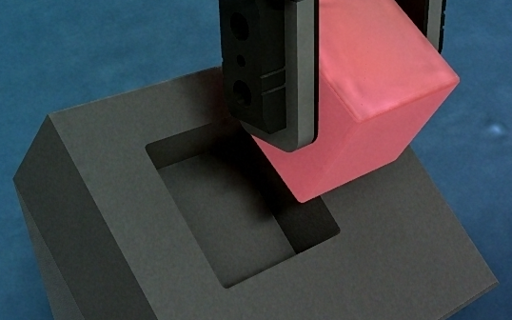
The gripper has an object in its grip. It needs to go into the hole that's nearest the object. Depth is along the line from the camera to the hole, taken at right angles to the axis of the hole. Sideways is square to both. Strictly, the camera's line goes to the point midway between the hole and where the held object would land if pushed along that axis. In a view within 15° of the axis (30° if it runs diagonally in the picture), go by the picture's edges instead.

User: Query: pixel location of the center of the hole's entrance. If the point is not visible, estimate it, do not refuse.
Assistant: (246, 190)

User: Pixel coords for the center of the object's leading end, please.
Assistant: (310, 129)

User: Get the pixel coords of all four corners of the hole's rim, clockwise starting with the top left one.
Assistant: (142, 145), (264, 105), (342, 232), (224, 290)

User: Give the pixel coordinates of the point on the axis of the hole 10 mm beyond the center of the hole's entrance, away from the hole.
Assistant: (264, 172)

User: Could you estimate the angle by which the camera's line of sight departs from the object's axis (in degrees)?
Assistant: 44°

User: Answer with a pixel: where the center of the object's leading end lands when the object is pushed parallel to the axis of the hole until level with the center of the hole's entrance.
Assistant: (304, 136)

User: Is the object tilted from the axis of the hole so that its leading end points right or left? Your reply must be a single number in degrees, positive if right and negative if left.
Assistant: 8

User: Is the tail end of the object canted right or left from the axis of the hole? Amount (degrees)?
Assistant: left, 8°

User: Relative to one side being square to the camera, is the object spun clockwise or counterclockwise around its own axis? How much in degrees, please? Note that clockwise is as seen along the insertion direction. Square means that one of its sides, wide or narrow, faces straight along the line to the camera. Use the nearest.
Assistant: clockwise, 27°

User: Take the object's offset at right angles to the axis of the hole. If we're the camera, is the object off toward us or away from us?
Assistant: away from us

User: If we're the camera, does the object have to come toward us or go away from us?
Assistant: toward us

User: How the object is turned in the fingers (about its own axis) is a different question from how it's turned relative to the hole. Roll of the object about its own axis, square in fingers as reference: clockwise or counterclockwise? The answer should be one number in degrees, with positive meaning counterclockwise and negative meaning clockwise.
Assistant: -1

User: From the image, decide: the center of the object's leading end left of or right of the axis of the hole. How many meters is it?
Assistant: right, 0.001 m

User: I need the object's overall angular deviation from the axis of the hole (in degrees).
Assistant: 8°
